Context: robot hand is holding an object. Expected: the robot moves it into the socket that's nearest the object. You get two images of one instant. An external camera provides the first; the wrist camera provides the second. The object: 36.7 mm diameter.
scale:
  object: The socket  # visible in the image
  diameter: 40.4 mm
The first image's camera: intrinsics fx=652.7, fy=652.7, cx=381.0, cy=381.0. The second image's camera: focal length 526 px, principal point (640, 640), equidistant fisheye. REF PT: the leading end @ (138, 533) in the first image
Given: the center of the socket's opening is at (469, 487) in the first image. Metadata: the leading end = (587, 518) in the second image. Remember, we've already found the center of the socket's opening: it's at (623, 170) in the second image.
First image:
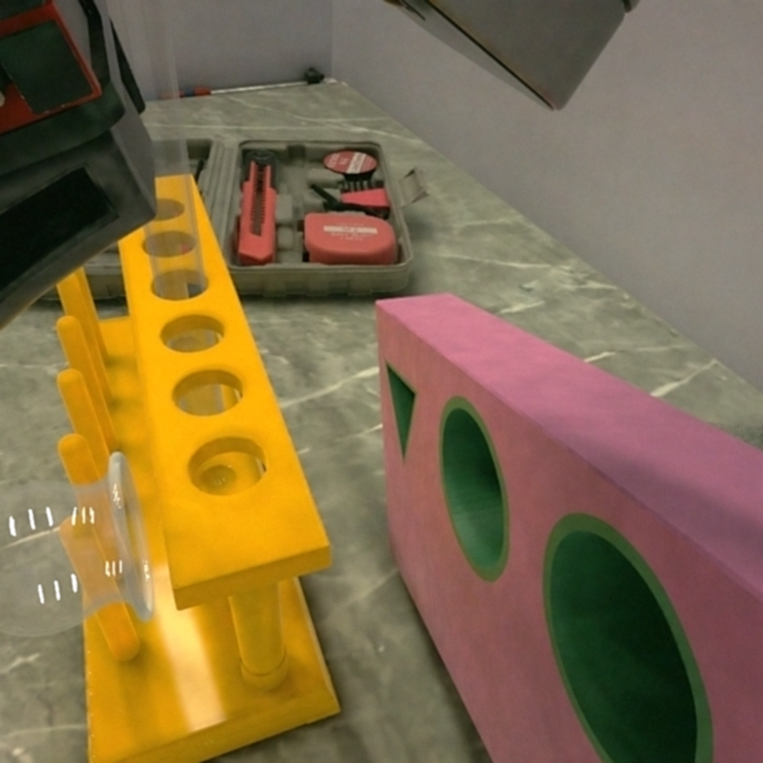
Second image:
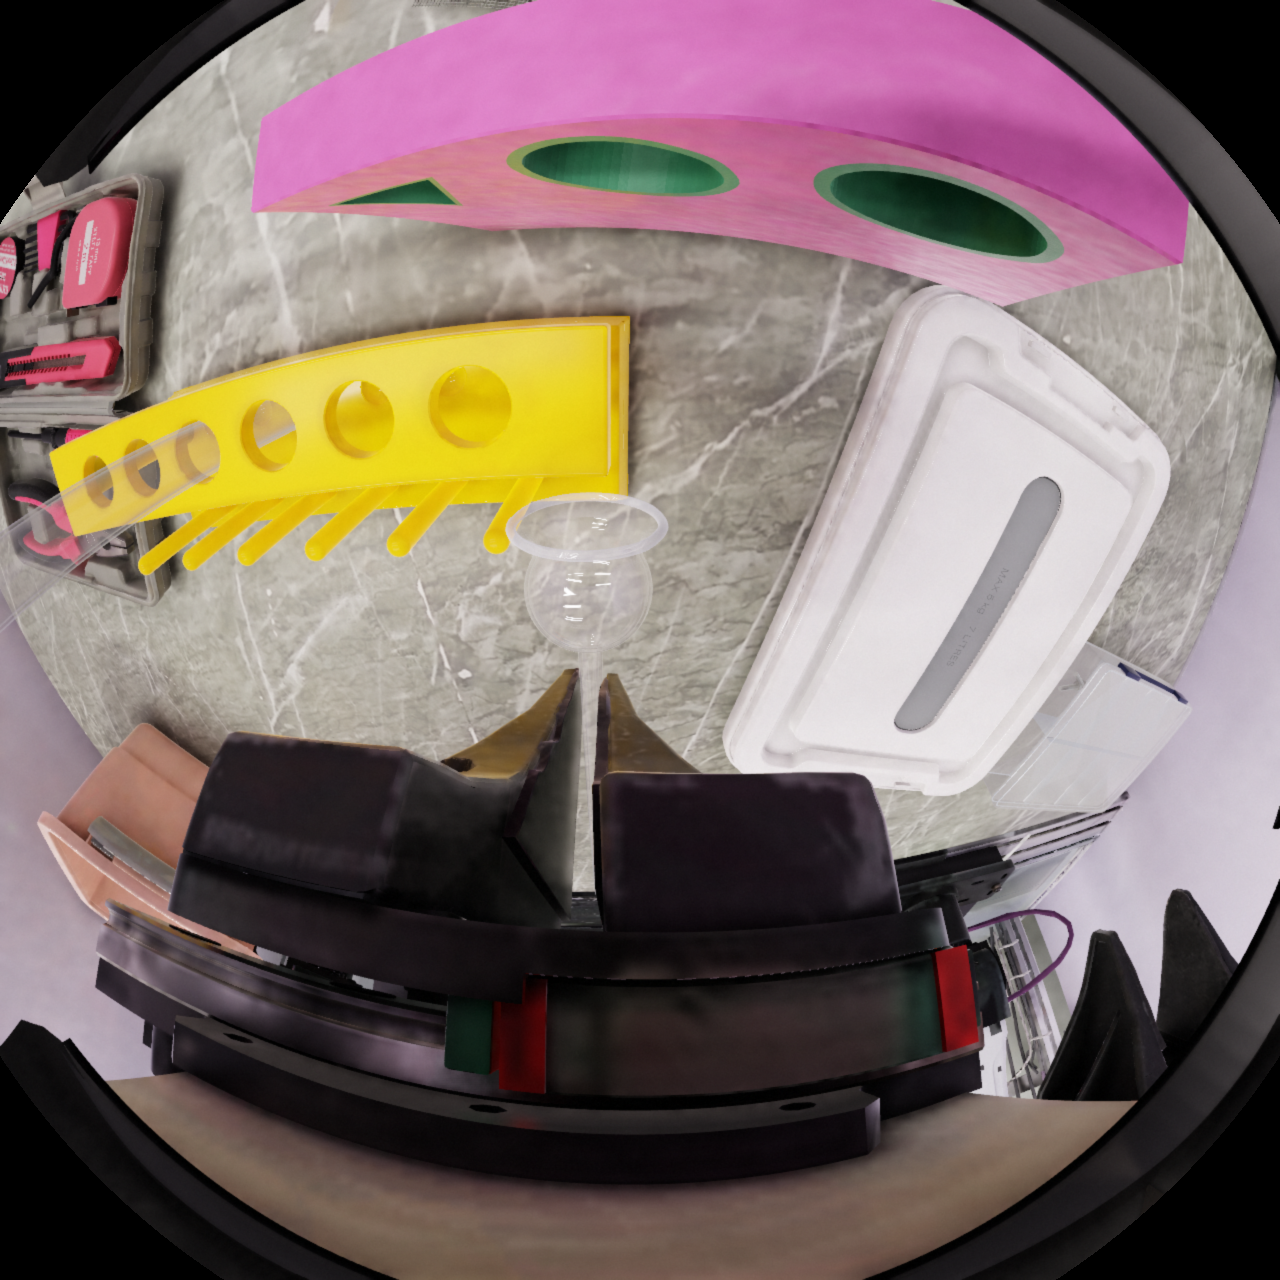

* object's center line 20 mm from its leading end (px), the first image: (37, 558)
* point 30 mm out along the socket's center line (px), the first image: (352, 508)
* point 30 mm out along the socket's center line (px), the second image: (606, 301)
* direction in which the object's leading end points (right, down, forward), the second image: [0.03, -0.81, -0.58]
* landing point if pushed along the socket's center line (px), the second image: (626, 163)
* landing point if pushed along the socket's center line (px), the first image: (474, 474)
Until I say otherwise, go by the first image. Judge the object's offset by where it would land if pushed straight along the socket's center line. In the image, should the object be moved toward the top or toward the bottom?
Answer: Bottom
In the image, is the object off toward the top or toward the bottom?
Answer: Top
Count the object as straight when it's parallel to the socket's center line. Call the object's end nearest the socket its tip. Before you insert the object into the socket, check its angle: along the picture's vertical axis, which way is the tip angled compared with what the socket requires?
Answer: Up
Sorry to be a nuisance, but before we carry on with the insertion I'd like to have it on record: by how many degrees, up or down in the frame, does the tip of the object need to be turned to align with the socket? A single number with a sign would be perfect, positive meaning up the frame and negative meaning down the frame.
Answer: -4°
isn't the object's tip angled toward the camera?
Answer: no
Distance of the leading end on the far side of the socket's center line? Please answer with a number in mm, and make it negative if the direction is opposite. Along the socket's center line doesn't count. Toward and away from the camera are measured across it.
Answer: -5.0
